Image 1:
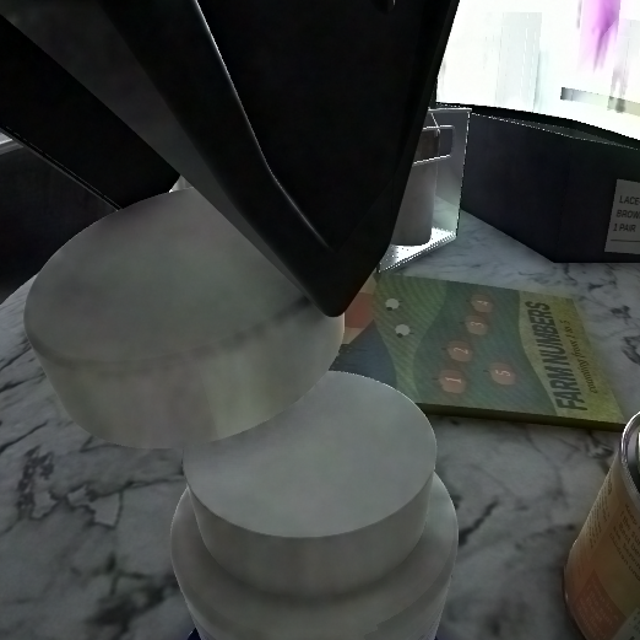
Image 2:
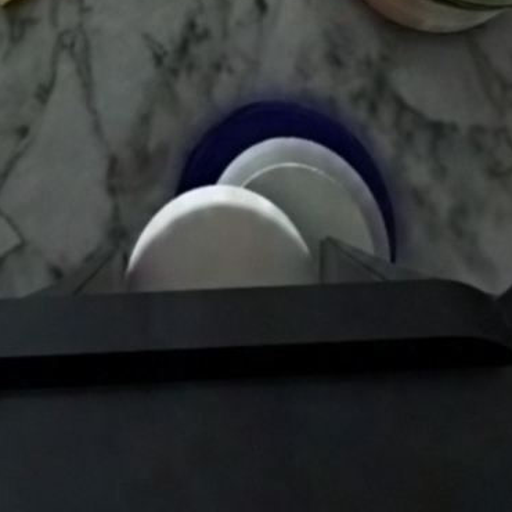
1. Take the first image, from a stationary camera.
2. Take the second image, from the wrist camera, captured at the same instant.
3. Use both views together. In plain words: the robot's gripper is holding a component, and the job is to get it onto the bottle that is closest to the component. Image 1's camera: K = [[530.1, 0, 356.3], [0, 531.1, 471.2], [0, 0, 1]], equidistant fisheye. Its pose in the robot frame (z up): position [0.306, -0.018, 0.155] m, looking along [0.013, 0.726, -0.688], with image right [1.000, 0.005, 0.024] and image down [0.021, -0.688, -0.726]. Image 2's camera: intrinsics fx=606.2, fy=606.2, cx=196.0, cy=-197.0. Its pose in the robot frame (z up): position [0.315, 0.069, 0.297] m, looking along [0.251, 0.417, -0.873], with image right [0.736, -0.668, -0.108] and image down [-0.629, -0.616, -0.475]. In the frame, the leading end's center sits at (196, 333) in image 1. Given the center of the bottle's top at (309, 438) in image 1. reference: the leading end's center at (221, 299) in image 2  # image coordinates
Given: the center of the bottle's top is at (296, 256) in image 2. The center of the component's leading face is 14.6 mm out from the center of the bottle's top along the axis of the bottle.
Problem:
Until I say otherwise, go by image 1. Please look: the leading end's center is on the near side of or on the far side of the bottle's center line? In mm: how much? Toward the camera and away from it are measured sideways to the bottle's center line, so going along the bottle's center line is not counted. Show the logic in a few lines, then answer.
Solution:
Leading end at (196, 333), bottle at (309, 438)
Gap along the axis ≈ 14.6 mm
Pushed straight on, it lands at (208, 407)
Its miss has a component of 43.1 px to the far side
Scale that way ≈ 3.73 px/mm
Offset = 43.1 / 3.73 = 11.6 mm
Answer: far side, 11.6 mm

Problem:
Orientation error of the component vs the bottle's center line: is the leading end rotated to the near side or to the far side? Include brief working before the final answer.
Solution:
Leading end at (196, 333)
10 mm back along its center line: (182, 281)
If it were straight, that would be at (187, 274)
The difference has a component of 4.9 px to the near side
At about 2.55 px/mm, that's 4.9 / 2.55 = 1.9 mm
Its back end leans asin(1.9 / 10) = 11° that way, so its leading end points to the far side
Answer: far side

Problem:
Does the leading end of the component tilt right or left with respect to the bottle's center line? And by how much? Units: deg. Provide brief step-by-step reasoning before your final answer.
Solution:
Leading end at (196, 333)
10 mm back along its center line: (182, 281)
If it were straight, that would be at (187, 274)
The difference has a component of 4.2 px left
At about 6.8 px/mm, that's 4.2 / 6.8 = 0.6 mm
Its back end leans asin(0.6 / 10) = 3° that way, so its leading end points right
Answer: right, 3°

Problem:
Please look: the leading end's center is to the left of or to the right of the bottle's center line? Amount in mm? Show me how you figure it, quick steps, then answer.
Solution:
Leading end at (196, 333), bottle at (309, 438)
Gap along the axis ≈ 14.6 mm
Pushed straight on, it lands at (208, 407)
Its miss has a component of 96.0 px left
Scale that way ≈ 6.09 px/mm
Offset = 96.0 / 6.09 = 15.8 mm
Answer: left, 15.8 mm
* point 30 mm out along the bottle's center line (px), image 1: (302, 254)
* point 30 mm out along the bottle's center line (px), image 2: (301, 281)
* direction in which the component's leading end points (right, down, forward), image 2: [-0.02, 0.33, 0.94]
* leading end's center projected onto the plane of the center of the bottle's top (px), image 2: (225, 285)

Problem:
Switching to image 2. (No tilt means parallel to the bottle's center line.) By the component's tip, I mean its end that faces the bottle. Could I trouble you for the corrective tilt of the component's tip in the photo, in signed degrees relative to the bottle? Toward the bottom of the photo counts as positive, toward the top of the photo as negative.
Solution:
+9°

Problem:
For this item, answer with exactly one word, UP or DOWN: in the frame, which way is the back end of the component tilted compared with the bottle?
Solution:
DOWN
